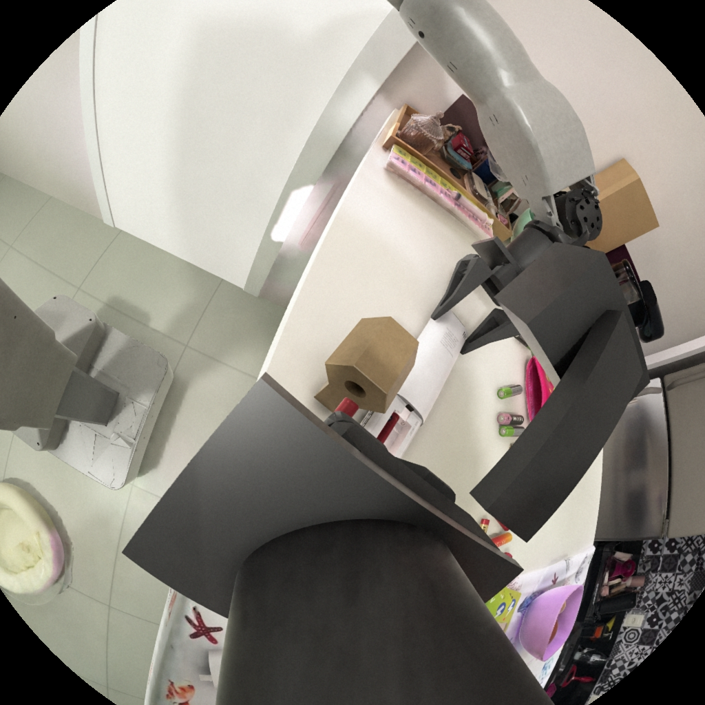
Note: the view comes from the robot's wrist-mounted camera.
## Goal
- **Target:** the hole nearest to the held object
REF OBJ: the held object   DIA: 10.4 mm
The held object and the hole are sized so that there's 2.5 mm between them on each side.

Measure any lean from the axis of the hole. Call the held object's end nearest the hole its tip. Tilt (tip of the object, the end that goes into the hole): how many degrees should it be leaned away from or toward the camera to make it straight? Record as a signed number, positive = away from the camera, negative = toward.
13.4°
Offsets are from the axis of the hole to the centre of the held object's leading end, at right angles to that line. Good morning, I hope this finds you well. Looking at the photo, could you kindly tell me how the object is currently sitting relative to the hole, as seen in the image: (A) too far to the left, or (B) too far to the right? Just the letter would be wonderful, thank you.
B
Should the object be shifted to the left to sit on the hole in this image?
Yes
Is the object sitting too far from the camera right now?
No
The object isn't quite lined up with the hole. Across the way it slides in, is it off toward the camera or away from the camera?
toward
